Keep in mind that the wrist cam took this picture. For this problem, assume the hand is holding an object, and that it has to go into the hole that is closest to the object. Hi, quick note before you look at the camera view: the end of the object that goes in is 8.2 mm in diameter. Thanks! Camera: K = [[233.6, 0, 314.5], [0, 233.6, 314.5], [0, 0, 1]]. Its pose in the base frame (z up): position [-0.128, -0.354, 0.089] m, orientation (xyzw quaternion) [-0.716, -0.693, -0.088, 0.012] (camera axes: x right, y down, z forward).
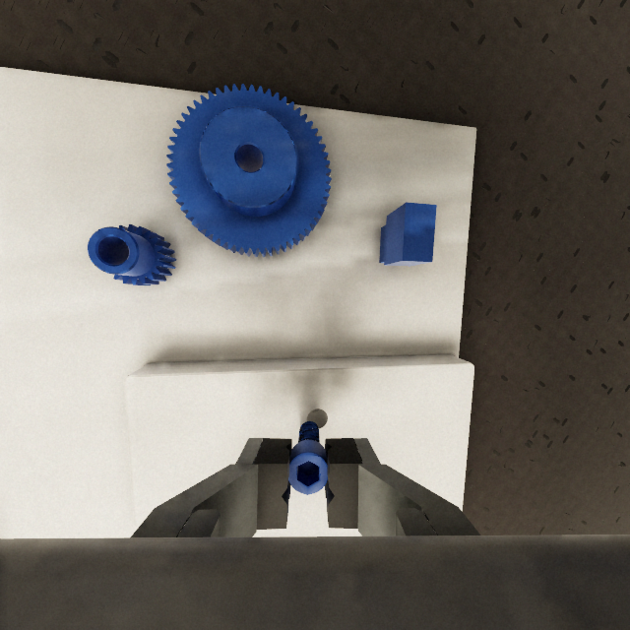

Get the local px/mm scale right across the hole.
2.3
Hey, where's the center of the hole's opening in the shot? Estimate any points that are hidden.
x=317, y=419
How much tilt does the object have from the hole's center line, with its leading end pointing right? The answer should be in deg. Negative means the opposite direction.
+6
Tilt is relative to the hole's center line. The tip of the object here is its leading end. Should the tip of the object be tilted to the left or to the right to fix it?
The tip should be tilted to the left.
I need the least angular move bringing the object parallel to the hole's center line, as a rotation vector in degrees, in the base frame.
[-7, 8, 0]
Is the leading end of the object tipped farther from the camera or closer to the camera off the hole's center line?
Farther
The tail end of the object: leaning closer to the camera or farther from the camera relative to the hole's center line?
Closer
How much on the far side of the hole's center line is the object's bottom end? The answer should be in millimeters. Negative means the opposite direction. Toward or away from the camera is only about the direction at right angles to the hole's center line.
+2.6
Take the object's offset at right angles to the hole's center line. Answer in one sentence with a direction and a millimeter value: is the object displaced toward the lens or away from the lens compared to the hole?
It is displaced 2.6 mm away from the lens.
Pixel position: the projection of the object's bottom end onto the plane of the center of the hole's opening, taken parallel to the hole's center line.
x=308, y=427
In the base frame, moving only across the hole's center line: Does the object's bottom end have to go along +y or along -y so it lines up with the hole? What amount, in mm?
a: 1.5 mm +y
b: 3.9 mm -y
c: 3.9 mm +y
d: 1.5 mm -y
c
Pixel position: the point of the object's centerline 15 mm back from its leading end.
x=308, y=449
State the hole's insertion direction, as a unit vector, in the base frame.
[0.00, 0.00, -1.00]
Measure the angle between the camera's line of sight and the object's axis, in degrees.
24
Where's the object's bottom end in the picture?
x=309, y=430
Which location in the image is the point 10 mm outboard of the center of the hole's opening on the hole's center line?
x=321, y=432
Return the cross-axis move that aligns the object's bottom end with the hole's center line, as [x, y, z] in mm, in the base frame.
[-3.5, 3.9, 0.0]
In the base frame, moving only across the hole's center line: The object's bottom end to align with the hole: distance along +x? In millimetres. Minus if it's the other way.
-3.5
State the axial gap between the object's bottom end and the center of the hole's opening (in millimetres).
2.1
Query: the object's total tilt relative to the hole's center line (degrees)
11
